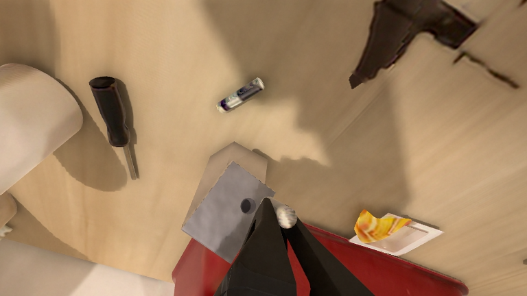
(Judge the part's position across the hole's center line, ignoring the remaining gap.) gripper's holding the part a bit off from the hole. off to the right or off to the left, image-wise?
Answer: to the right
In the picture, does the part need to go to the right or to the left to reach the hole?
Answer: It needs to go to the left.
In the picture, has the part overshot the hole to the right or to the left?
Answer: It has overshot to the right.
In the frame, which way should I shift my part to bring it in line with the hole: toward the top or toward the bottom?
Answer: bottom
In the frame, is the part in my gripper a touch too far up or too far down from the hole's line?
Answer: up
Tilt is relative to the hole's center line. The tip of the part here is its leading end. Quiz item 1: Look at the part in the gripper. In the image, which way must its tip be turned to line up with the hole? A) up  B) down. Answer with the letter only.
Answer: B
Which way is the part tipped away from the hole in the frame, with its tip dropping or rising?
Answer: rising
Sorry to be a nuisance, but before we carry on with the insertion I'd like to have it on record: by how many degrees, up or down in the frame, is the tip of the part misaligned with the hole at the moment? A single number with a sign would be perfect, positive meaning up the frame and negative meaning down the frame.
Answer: +9°
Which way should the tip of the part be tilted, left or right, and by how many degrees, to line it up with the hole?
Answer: Left, 4 degrees
